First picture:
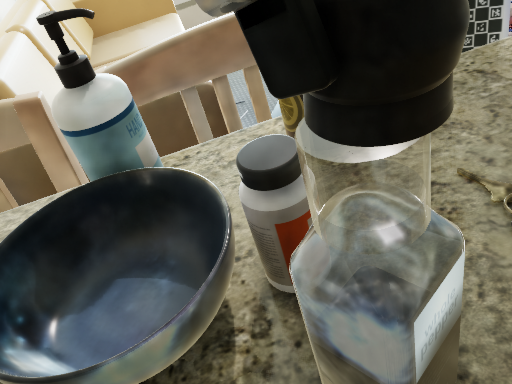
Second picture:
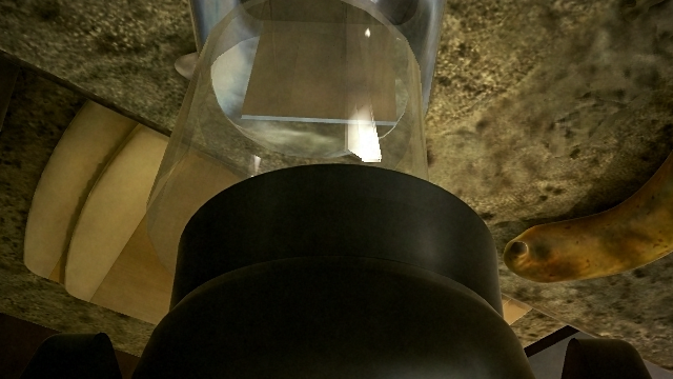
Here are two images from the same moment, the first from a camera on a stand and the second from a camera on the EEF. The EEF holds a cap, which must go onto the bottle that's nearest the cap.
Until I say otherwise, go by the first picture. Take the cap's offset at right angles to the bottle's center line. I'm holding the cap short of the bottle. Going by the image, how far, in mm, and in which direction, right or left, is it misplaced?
5.7 mm, right
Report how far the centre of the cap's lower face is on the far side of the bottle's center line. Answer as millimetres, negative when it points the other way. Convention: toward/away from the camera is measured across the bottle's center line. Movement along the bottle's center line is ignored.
5.3
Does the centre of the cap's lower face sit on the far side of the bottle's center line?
yes
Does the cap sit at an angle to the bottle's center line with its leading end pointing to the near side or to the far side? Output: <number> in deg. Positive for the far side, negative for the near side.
-1
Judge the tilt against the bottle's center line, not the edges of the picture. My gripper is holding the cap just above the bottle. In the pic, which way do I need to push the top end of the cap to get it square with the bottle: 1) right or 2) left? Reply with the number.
2
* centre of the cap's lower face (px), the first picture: (375, 107)
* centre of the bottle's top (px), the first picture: (359, 123)
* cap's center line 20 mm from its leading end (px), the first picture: (373, 49)
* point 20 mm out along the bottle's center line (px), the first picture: (353, 67)
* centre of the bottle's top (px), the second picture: (288, 251)
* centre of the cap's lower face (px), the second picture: (337, 272)
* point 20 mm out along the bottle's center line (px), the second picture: (272, 373)
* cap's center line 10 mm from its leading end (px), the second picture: (335, 331)
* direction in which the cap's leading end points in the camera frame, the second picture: [0.02, -0.74, 0.67]
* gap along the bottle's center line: 2.3 mm
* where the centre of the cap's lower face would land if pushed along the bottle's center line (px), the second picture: (337, 260)
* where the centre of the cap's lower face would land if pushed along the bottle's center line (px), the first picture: (376, 113)
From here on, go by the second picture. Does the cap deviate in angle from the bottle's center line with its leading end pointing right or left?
left
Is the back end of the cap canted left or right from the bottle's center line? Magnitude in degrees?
2 degrees right
